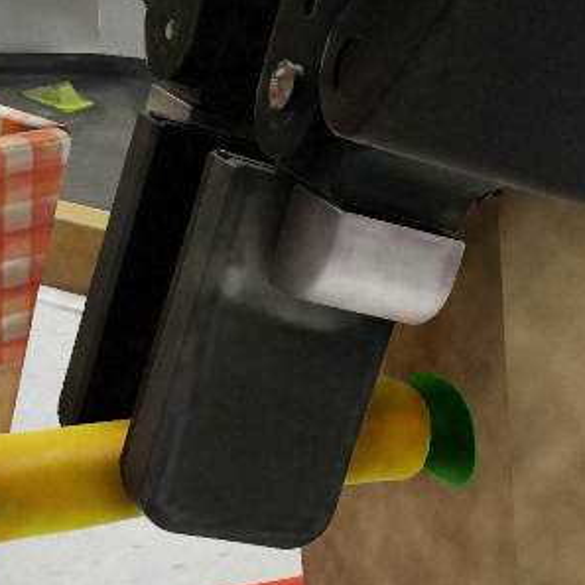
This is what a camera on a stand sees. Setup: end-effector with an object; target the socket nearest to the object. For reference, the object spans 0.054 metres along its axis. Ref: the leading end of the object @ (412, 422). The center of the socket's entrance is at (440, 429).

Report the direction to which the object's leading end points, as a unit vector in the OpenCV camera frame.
[0.80, -0.17, 0.58]
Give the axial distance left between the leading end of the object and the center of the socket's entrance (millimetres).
2.3
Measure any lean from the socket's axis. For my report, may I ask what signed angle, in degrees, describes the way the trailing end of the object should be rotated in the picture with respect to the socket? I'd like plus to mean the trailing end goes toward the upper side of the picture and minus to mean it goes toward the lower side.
-3°
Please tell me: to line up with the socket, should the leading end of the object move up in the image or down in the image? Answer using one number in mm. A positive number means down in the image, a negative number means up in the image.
1.3
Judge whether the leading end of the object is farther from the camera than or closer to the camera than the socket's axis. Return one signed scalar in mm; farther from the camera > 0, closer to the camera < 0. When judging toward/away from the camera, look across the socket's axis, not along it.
1.9
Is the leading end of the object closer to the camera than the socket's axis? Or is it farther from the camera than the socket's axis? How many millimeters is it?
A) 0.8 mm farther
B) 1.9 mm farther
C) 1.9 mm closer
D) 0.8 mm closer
B
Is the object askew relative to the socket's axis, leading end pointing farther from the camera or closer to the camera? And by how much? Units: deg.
1 deg farther
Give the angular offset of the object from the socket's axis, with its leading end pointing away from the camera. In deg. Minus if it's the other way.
1
